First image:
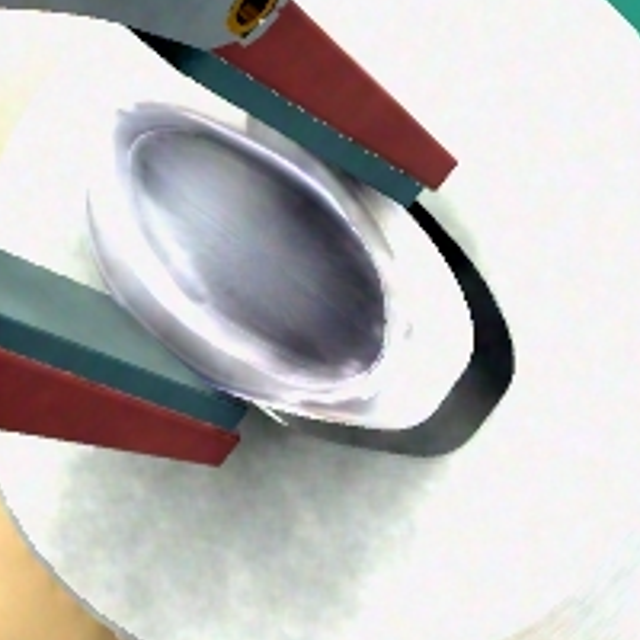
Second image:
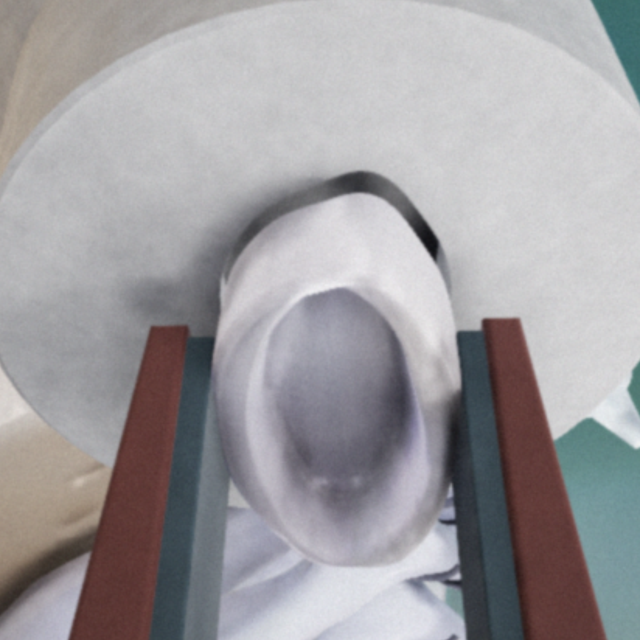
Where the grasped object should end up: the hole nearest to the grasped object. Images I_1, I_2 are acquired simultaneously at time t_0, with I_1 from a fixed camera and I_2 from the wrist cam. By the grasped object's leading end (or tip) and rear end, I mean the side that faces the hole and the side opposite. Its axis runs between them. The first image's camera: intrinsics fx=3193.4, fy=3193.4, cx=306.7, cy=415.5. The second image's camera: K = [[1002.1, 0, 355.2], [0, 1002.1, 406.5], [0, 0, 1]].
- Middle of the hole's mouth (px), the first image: (324, 291)
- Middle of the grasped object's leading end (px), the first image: (293, 270)
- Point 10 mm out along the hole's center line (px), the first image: (295, 269)
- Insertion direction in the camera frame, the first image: [0.32, 0.20, 0.93]
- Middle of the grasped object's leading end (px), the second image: (338, 347)
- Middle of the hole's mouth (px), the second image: (337, 325)
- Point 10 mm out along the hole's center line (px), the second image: (344, 383)
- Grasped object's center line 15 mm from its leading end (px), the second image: (338, 440)
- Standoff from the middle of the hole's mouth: 5.7 mm
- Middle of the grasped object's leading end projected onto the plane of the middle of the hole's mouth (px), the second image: (334, 314)
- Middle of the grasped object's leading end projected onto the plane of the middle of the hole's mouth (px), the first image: (310, 282)
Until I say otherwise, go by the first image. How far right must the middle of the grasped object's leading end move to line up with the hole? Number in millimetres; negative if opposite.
1.7
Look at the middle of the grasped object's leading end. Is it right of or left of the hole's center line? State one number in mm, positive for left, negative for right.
1.7
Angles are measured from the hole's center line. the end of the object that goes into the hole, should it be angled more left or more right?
left
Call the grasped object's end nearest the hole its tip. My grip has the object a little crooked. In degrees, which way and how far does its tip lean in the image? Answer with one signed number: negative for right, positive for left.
-4.6°
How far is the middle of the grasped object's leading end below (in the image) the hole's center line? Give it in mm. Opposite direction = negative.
-1.1
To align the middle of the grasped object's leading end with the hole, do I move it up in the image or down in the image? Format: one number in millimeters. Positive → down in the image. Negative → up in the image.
1.1
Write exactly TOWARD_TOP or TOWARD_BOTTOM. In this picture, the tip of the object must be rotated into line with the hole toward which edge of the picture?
TOWARD_BOTTOM
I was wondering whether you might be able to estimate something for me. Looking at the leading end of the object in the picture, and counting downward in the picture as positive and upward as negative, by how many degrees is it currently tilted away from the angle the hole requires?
-2.1°
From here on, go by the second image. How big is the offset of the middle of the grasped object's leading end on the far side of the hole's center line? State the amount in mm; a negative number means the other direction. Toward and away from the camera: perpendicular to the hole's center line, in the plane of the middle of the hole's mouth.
-2.0
